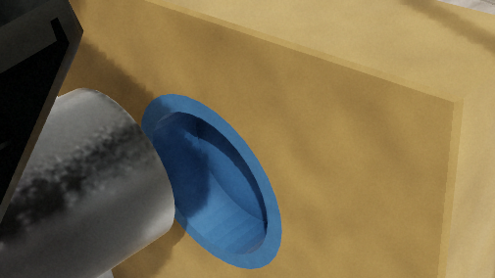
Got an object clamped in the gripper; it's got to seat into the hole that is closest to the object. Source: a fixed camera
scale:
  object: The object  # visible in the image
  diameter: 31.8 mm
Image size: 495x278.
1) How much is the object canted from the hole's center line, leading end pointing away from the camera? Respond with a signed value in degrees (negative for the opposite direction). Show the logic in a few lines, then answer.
If it were straight, the object would be seen about 65° from end-on
It's seen about 65° from end-on
Its back end leans 65 - 65 = 0°
Answer: 0
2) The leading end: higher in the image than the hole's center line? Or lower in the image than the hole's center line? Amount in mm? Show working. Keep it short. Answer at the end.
Leading end at (119, 164), hole at (207, 186)
Gap along the axis ≈ 14.0 mm
Pushed straight in, it lands at (174, 133)
Its miss has a component of 62.0 px up in the image
Scale that way ≈ 4.87 px/mm
Offset = 62.0 / 4.87 = 12.7 mm
Answer: higher, 12.7 mm
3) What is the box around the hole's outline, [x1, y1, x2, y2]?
[153, 112, 267, 253]
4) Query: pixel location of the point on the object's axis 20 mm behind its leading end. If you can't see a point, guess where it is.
(26, 215)
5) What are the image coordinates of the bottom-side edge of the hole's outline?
(250, 253)
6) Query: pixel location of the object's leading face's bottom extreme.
(165, 233)
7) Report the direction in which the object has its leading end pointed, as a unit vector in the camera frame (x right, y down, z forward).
[0.62, -0.49, 0.61]
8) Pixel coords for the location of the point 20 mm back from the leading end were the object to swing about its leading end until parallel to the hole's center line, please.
(27, 216)
